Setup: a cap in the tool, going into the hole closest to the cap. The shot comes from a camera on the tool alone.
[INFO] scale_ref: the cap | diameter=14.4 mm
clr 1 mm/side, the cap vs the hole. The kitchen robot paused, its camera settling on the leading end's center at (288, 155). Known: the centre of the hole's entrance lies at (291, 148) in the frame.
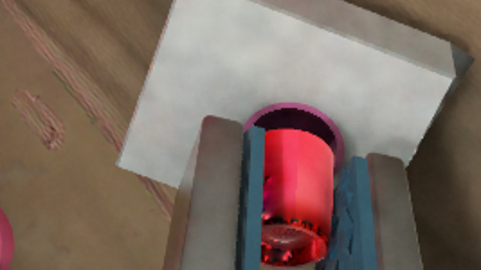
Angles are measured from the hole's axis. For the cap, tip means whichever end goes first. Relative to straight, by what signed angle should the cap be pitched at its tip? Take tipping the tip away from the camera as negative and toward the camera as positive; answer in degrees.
-21°
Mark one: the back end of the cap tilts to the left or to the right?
right
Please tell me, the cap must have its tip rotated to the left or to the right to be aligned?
To the right.
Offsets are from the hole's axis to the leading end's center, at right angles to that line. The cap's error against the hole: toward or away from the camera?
Toward
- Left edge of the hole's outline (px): (245, 140)
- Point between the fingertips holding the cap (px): (287, 181)
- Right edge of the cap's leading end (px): (333, 159)
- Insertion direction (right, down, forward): [0.09, -0.41, 0.91]
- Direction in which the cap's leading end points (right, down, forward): [0.05, -0.71, 0.70]
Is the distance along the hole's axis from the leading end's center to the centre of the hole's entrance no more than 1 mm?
No
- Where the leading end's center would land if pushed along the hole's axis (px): (295, 112)
